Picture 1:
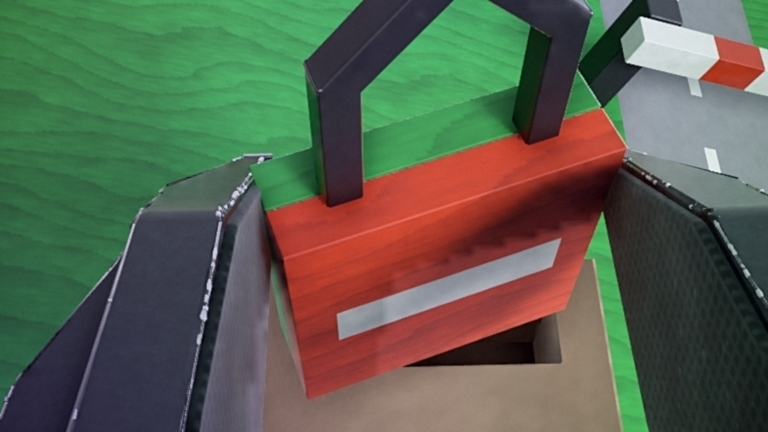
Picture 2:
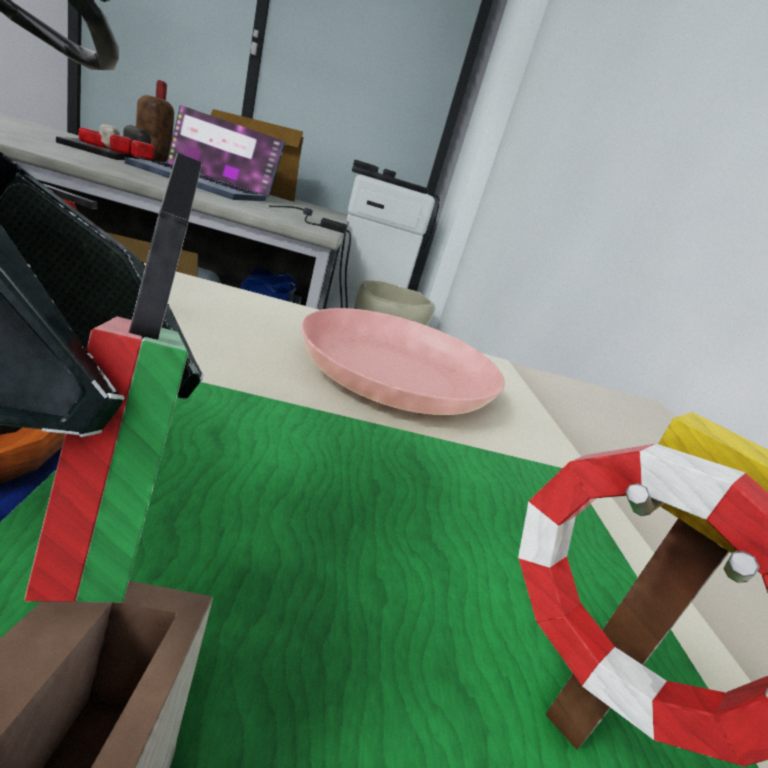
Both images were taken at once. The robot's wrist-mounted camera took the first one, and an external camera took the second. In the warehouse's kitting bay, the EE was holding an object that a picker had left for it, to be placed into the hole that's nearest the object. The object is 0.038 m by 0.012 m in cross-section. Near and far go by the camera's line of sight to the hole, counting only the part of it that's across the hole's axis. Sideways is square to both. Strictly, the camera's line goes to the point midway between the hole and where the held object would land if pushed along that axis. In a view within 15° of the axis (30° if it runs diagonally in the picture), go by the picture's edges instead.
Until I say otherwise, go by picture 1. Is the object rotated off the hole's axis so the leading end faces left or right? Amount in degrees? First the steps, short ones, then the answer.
Leading end at (424, 316)
50 mm back along its center line: (447, 80)
If it were straight, that would be at (448, 86)
The difference has a component of 1.9 px left
At about 10.82 px/mm, that's 1.9 / 10.82 = 0.2 mm
Its back end leans asin(0.2 / 50) = 0° that way
Answer: 0°
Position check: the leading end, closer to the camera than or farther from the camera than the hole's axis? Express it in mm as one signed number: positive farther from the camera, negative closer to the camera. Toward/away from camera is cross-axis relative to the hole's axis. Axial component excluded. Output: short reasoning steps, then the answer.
Picture 1: leading end at (424, 316), hole at (436, 327)
Picture 2: leading end at (92, 540), hole at (101, 670)
Let g be the gap along the axis, d the offset away from picture 1's camera, and s the offset to the right in picture 1
s ≈ -2.0 mm
In picture 1 it looks 1.3 mm out along the axis: 0.42 g + 0.91 d + 0.01 s = 1.3
In picture 2 it looks 19.7 mm out along the axis: 0.8 g - 0.26 d - 0.55 s = 19.7
Solving: g = 20.6 mm, d = -8.1 mm
Answer: -8.1
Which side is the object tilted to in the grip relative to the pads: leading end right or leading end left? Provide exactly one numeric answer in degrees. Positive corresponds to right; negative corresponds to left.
0
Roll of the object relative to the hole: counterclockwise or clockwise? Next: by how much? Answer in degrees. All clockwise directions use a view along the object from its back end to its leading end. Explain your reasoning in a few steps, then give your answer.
Across its leading end, its midline runs from (293, 361) to (547, 273)
Matched to the hole, that would run from (287, 319) to (560, 313)
So it's rolled about 19° counterclockwise
Answer: 19° counterclockwise
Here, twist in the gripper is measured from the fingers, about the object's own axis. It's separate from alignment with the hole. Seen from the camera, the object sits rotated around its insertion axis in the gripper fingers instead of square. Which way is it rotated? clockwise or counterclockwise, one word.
counterclockwise
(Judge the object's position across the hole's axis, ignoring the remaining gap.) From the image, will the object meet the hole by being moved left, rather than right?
No
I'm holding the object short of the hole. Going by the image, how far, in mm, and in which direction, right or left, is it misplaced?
2.0 mm, left
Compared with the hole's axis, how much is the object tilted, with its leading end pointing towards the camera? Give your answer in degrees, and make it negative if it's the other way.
1
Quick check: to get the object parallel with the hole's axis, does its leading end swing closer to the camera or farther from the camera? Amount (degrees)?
1° farther
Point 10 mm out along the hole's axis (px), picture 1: (440, 300)
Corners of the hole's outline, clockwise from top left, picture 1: (315, 292), (552, 287), (562, 363), (314, 369)
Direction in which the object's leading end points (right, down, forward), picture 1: [-0.01, 0.53, 0.85]
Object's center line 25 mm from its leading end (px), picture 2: (127, 403)
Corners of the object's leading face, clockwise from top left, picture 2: (70, 495), (135, 501), (123, 603), (23, 602)
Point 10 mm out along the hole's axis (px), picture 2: (114, 616)
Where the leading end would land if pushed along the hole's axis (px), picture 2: (65, 650)
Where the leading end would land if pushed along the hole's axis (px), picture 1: (418, 372)
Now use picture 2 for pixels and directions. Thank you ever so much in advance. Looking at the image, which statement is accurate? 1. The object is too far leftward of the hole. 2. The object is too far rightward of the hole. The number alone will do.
1
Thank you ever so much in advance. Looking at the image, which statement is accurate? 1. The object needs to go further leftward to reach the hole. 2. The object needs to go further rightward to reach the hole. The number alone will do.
2
